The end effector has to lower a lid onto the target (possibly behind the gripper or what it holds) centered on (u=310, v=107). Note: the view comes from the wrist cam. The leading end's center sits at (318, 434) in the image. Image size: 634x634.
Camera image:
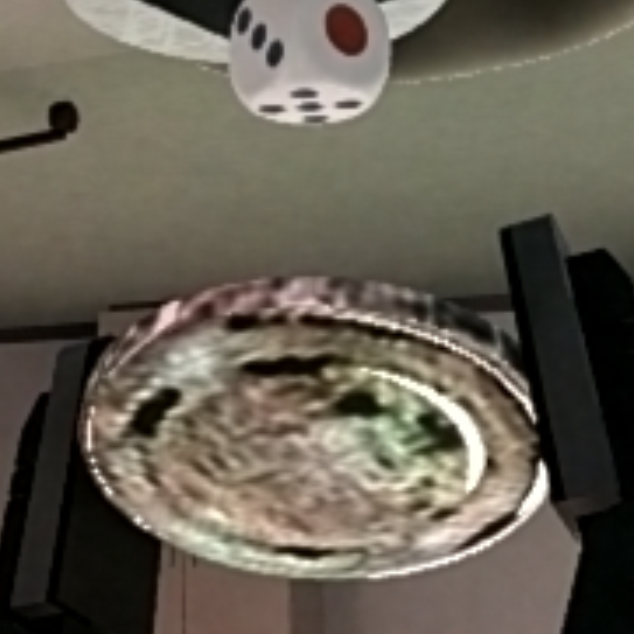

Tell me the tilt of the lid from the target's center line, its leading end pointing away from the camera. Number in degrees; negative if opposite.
+31
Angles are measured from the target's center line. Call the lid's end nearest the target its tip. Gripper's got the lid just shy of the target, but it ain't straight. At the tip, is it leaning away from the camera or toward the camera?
Away
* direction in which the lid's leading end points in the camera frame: [0.04, -0.61, 0.79]
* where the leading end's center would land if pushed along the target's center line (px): (310, 107)
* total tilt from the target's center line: 31°
